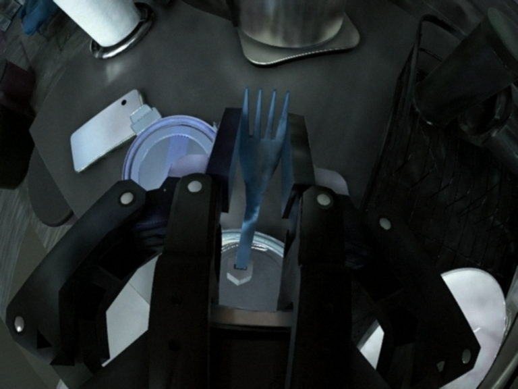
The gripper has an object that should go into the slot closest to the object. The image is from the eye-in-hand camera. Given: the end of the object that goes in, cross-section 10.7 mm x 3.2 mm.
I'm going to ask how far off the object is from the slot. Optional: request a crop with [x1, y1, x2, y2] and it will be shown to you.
[180, 190, 280, 290]
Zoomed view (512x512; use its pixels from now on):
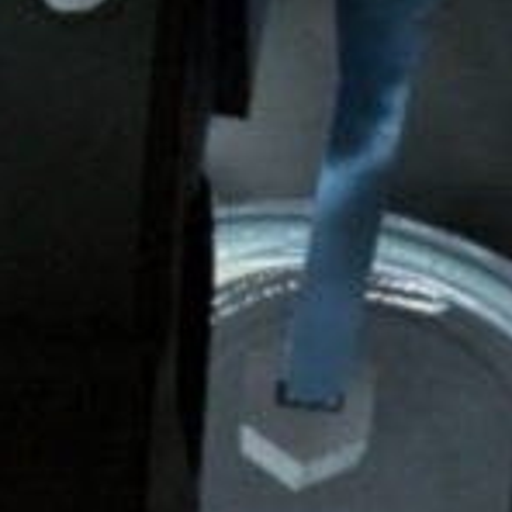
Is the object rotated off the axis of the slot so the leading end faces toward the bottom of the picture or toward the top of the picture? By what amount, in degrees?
10° down
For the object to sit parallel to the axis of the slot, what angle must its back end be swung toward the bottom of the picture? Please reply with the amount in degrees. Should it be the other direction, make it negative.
10
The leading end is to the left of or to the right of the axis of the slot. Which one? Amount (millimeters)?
0.2 mm left
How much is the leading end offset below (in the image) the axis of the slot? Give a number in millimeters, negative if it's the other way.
3.8
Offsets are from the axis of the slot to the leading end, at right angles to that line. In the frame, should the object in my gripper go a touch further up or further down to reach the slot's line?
up
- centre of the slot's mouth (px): (309, 394)
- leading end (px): (312, 398)
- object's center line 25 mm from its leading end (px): (321, 341)
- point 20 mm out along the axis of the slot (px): (315, 370)
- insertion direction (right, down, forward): [-0.12, 0.49, 0.86]
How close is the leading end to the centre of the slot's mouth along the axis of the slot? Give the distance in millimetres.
Can't tell exactly when looking along the axis: about 5 to 30 mm. A side view would settle it.
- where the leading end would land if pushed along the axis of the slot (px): (308, 413)
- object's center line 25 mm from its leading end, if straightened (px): (321, 365)
